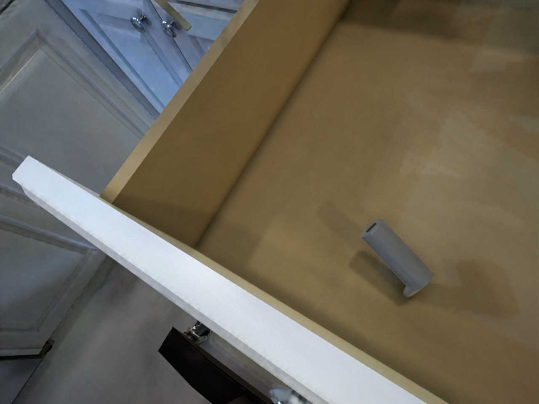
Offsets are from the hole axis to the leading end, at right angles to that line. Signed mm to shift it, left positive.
2.9 mm

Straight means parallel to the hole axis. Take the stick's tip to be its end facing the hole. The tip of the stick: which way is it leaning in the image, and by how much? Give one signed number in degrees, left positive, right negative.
-3°
